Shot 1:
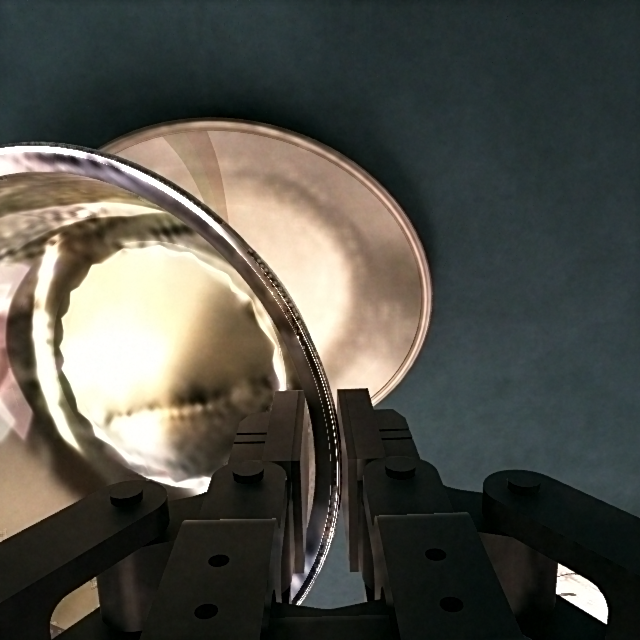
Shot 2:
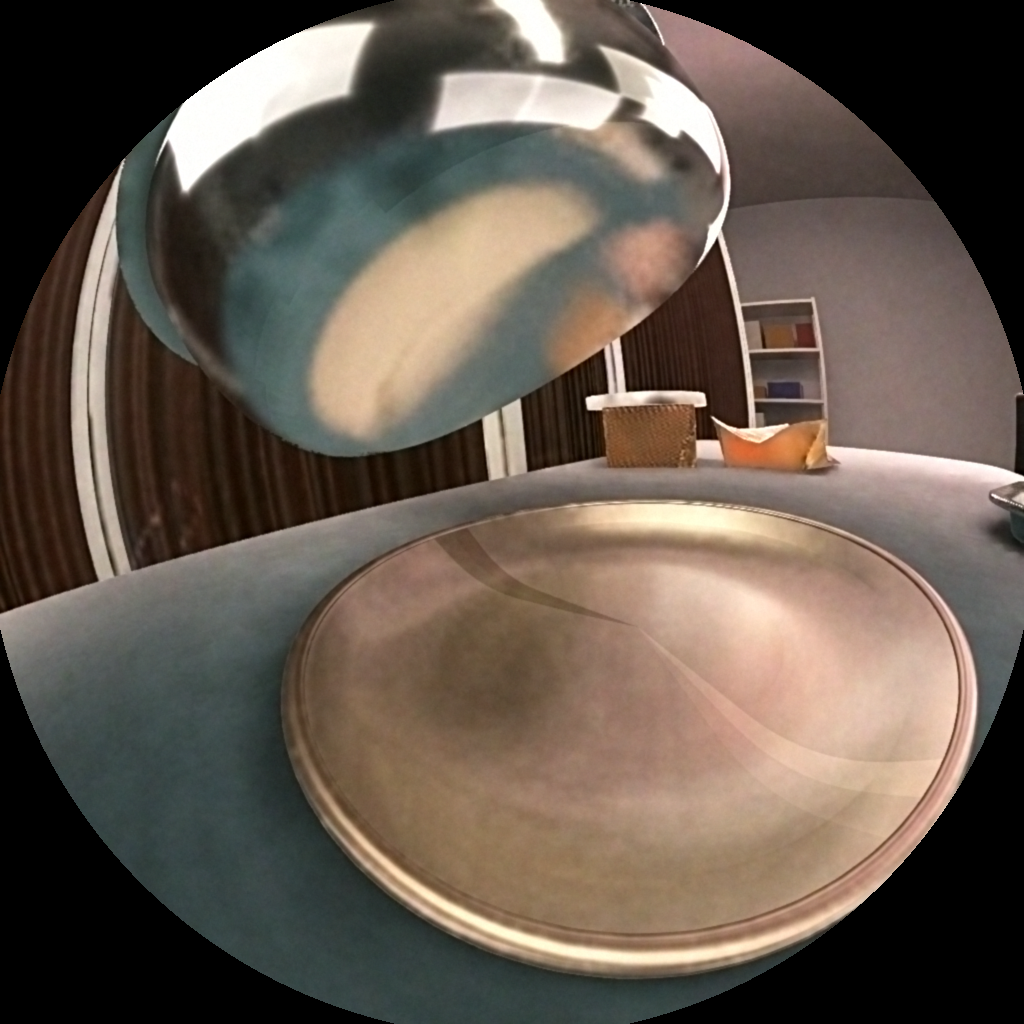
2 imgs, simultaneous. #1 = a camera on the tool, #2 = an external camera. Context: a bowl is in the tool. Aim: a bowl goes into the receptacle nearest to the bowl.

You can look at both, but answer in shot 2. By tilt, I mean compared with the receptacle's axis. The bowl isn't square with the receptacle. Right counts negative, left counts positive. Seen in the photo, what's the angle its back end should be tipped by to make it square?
-26°
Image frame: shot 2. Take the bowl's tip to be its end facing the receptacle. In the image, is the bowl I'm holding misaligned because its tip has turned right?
Yes
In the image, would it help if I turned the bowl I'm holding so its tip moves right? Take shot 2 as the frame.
No
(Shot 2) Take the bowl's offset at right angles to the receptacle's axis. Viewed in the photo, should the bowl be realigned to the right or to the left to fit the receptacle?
Right
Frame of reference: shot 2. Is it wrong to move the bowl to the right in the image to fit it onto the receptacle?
No
